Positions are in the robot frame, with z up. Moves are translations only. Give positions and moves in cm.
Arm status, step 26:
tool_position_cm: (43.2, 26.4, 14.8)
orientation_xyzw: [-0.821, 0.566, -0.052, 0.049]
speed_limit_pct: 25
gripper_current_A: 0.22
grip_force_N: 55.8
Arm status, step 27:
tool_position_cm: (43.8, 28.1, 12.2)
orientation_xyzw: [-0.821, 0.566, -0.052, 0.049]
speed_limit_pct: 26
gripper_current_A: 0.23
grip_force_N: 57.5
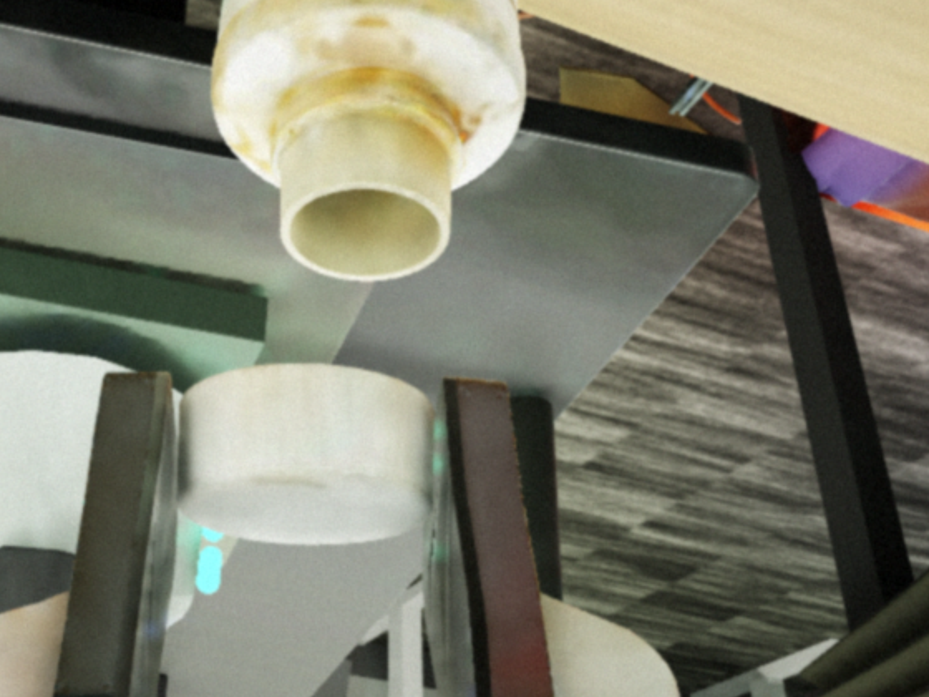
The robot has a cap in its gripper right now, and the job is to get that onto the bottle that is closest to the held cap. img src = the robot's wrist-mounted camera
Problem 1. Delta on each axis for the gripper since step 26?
(0.6, 1.7, -2.6)

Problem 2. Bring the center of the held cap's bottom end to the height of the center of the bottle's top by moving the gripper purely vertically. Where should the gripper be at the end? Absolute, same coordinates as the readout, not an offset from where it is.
(43.8, 28.1, 9.3)

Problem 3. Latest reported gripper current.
0.23 A
